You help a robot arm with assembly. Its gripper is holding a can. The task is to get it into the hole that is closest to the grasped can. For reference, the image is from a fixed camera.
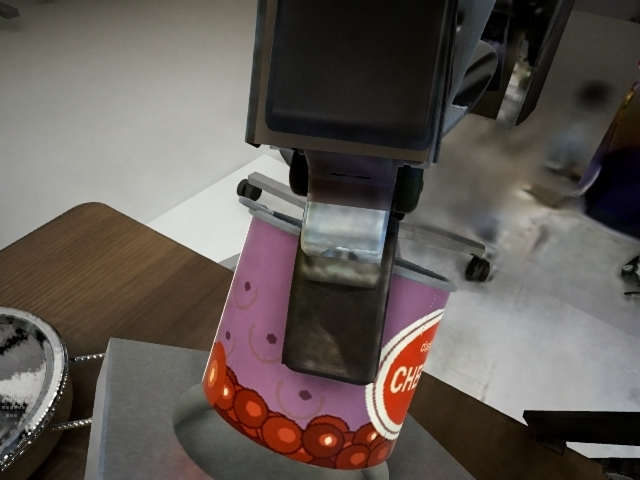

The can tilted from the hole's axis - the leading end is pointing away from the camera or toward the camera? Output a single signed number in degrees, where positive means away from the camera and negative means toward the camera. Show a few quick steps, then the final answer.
If it were straight, the can would be seen about 65° from end-on
It's seen about 66° from end-on
Its rear end leans 66 - 65 = 1° away from the camera, so its leading end points toward the camera
=> -1

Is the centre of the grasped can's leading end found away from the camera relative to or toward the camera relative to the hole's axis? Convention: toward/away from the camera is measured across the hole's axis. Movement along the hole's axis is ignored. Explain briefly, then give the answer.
Leading end at (296, 407), hole at (283, 432)
Gap along the axis ≈ 5.0 mm
Pushed straight in, it lands at (291, 422)
Its miss has a component of 12.8 px away from the camera
Scale that way ≈ 1.64 px/mm
Offset = 12.8 / 1.64 = 7.8 mm
=> Away

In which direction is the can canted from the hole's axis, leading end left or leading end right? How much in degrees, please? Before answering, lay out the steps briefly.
Leading end at (296, 407)
10 mm back along its center line: (307, 378)
If it were straight, that would be at (306, 377)
The difference has a component of 1.4 px right
At about 3.24 px/mm, that's 1.4 / 3.24 = 0.4 mm
Its rear end leans asin(0.4 / 10) = 2° that way, so its leading end points left
=> Left, 2°

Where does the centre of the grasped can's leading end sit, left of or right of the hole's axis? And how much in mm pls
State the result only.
Right, 1.3 mm

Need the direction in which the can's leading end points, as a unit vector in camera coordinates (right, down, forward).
[-0.35, 0.93, 0.06]

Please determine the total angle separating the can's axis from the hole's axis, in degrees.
3°
